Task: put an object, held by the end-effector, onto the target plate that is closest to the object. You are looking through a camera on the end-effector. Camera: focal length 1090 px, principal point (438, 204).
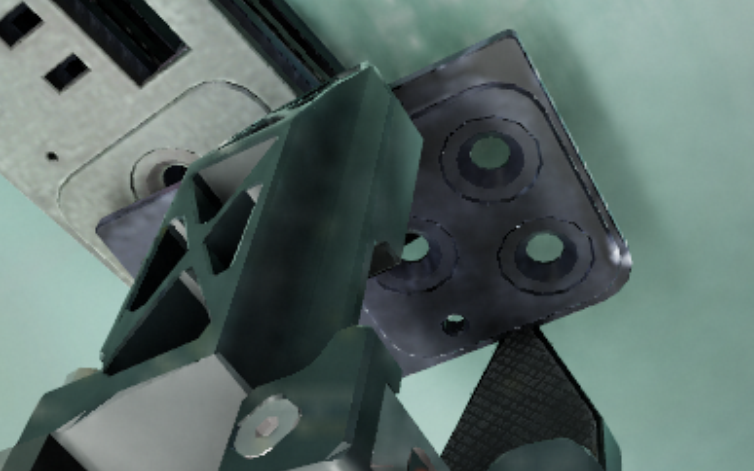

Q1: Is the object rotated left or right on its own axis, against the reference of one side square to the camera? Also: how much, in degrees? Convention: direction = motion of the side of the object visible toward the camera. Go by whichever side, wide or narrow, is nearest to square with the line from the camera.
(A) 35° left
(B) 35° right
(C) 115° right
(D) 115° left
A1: A

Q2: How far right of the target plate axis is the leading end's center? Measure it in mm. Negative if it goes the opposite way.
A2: 26

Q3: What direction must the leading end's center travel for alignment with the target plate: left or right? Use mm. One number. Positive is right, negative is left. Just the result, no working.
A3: -26

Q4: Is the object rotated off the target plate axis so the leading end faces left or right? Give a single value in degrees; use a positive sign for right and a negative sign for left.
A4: -1

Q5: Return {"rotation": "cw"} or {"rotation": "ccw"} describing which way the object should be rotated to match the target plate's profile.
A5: {"rotation": "ccw"}

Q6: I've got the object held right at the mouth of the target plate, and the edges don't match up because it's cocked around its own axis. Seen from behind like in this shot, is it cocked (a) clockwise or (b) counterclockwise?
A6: a

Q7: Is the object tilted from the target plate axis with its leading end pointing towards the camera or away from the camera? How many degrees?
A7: 2° away

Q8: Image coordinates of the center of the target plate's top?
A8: (214, 226)

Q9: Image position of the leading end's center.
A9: (373, 249)

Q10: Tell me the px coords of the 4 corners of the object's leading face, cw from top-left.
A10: (95, 221), (513, 25), (645, 277), (263, 423)

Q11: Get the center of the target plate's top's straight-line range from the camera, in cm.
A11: 18.6 cm

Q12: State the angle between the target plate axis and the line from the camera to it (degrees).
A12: 39

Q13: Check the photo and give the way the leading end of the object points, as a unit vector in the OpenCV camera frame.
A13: [0.02, -0.55, 0.84]

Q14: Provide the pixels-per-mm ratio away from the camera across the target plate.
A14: 4.7

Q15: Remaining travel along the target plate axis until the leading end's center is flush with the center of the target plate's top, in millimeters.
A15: 4 mm

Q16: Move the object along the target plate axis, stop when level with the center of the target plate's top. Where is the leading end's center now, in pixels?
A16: (375, 233)
